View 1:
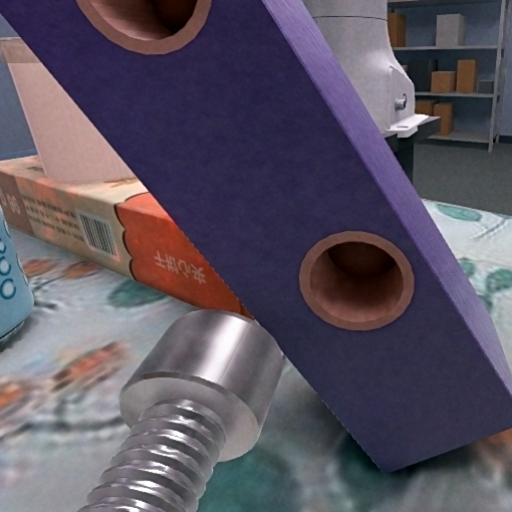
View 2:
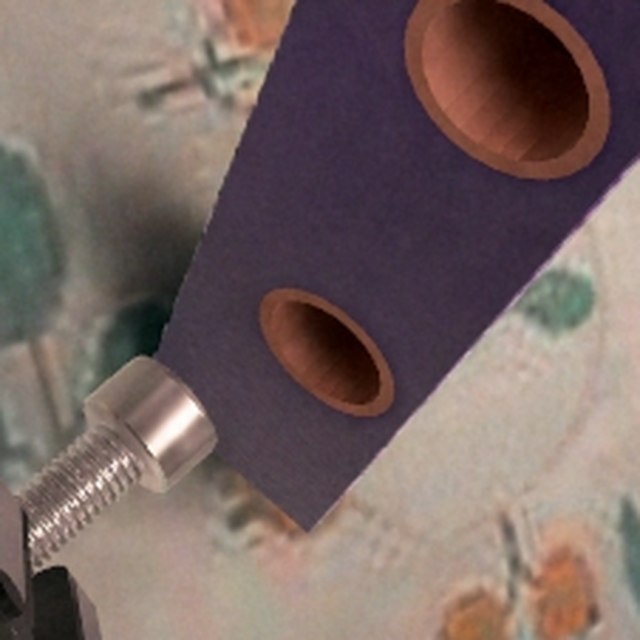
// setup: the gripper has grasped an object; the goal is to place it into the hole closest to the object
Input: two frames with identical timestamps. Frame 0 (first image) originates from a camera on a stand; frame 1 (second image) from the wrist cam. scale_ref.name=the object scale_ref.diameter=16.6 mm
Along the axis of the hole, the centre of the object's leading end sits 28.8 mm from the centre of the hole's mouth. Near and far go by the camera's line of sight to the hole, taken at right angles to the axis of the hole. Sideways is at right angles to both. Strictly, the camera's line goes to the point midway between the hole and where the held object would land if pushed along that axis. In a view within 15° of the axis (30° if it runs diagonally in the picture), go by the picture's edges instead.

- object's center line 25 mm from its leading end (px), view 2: (42, 517)
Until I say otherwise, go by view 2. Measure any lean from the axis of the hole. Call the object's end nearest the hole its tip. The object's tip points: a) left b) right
b
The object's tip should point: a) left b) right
a
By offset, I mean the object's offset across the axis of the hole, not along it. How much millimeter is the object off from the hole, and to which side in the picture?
10.6 mm to the left
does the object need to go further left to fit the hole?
no
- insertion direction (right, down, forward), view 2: [0.67, -0.65, 0.37]
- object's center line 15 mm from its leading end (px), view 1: (162, 468)
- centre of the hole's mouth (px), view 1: (356, 283)
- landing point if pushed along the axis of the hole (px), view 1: (286, 251)
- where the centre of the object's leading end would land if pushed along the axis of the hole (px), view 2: (304, 272)
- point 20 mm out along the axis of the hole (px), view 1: (343, 350)
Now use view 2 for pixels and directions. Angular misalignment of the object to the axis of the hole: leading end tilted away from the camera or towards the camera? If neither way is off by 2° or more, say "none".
towards
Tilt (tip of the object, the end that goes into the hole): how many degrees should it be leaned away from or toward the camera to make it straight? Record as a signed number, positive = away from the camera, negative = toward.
6°
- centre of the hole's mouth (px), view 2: (324, 353)
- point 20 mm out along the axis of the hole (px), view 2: (243, 439)
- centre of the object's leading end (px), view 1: (226, 350)
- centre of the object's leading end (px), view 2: (176, 400)
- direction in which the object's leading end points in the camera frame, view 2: [0.74, -0.62, 0.27]
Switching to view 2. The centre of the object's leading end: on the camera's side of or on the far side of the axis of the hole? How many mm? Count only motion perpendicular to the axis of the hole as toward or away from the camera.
camera's side, 13.0 mm
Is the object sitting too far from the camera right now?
No
